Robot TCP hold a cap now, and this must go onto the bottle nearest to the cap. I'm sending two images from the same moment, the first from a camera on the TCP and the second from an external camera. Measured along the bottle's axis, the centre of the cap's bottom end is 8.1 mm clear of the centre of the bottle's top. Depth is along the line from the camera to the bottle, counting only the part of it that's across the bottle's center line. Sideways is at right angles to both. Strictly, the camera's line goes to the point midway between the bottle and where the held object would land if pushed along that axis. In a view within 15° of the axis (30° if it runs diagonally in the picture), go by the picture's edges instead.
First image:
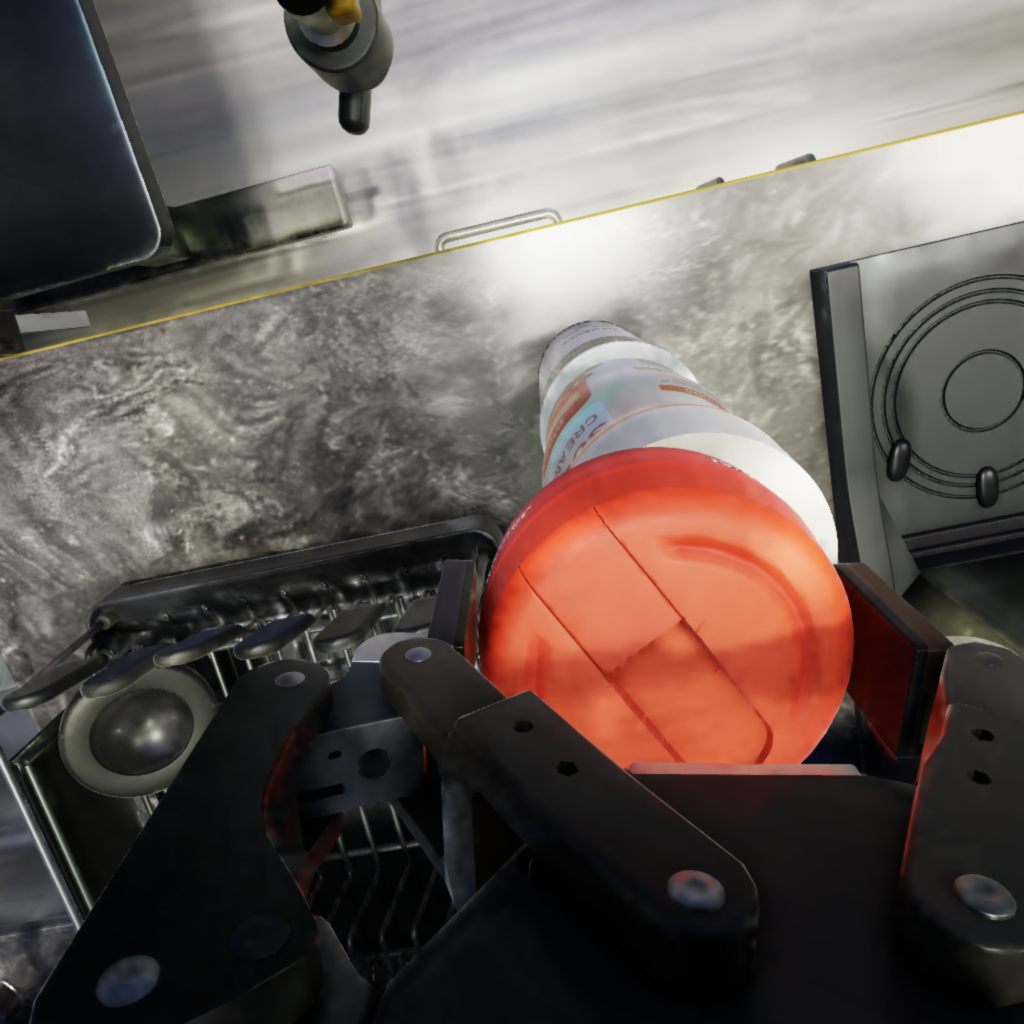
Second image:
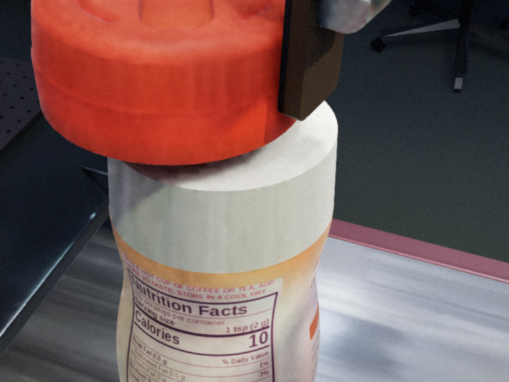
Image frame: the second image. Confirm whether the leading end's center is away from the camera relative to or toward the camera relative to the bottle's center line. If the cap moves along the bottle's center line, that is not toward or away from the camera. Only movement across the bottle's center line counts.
away
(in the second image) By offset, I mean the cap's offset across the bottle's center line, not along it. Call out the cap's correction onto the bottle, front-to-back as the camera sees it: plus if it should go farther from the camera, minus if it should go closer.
-3 mm
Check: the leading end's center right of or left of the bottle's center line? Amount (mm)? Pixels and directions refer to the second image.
left, 14 mm
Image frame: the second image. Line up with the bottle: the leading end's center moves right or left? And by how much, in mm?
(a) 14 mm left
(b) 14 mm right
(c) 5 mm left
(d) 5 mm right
b
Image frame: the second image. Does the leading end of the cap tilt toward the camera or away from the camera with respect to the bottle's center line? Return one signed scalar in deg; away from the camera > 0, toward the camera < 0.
+1
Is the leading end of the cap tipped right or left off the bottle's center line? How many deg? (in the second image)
left, 1°
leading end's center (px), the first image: (643, 607)
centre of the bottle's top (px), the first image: (696, 573)
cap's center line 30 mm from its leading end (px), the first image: (669, 674)
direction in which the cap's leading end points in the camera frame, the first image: [0.00, -0.31, 0.95]
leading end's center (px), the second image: (175, 90)
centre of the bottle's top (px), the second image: (223, 121)
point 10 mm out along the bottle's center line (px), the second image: (223, 91)
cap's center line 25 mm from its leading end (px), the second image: (174, 10)
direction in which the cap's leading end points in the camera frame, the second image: [-0.06, 0.77, 0.63]
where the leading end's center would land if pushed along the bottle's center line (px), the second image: (175, 114)
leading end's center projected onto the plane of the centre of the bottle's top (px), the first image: (638, 592)
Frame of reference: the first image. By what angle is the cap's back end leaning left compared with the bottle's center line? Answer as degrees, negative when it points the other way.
-1
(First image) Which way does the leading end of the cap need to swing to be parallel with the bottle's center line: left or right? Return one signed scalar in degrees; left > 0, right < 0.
-1
